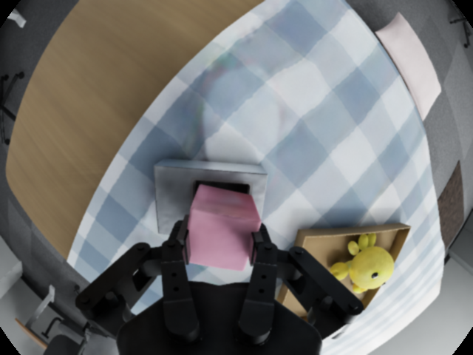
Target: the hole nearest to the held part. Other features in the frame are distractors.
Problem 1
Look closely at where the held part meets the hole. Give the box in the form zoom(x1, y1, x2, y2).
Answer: zoom(160, 150, 270, 260)
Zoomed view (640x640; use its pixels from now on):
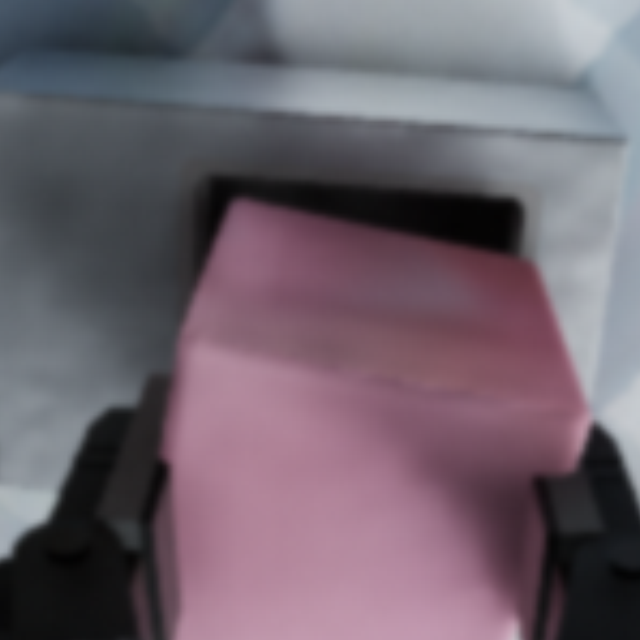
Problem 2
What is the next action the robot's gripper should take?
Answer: Roll the held part 9° anticlockwise, as seen from its tail end. Shift the held part 1.1 mm to the left and 4.7 mm toward the viewer. Then guide it straight in.
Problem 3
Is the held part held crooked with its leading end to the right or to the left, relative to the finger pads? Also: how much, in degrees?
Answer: 0°
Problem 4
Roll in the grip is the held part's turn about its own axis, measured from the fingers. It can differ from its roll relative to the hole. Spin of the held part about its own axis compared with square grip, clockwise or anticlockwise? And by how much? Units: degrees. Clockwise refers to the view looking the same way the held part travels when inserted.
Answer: 11° clockwise
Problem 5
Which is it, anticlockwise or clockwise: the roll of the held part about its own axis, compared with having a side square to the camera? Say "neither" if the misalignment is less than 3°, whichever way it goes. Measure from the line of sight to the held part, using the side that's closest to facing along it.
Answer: Clockwise
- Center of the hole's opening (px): (350, 336)
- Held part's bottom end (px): (354, 365)
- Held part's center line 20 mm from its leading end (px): (352, 428)
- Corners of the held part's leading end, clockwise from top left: (232, 192), (540, 258), (463, 513), (184, 459)
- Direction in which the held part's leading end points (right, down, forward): [-0.06, -0.28, 0.96]
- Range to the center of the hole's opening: 17.9 cm
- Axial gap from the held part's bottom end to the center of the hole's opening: 0.7 mm
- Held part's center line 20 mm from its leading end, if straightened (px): (349, 428)
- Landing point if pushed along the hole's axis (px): (354, 363)
